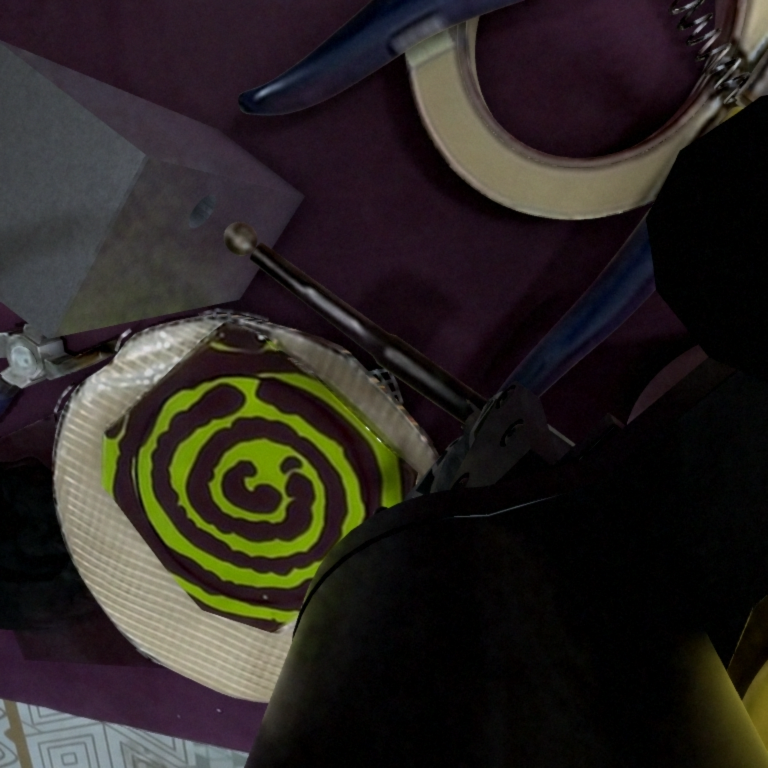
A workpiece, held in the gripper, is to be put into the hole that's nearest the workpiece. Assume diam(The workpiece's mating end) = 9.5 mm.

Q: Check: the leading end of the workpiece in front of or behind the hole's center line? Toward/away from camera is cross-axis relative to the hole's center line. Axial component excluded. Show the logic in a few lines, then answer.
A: Leading end at (226, 228), hole at (202, 211)
Gap along the axis ≈ 7.2 mm
Pushed straight in, it lands at (206, 213)
Its miss has a component of 4.4 px away from the viewer
Scale that way ≈ 1.52 px/mm
Offset = 4.4 / 1.52 = 2.9 mm
Answer: behind
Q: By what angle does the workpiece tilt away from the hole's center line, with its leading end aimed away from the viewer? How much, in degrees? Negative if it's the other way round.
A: -12
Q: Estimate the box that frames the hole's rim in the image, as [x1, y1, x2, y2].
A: [188, 194, 216, 228]
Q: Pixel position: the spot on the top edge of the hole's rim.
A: (214, 195)
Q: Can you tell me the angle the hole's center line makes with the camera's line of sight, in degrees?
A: 66°
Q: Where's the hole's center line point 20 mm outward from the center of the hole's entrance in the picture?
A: (258, 254)
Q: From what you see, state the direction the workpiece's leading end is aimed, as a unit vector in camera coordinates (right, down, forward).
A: [-0.80, -0.57, -0.19]
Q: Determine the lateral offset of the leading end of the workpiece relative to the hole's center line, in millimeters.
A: 2.9 mm
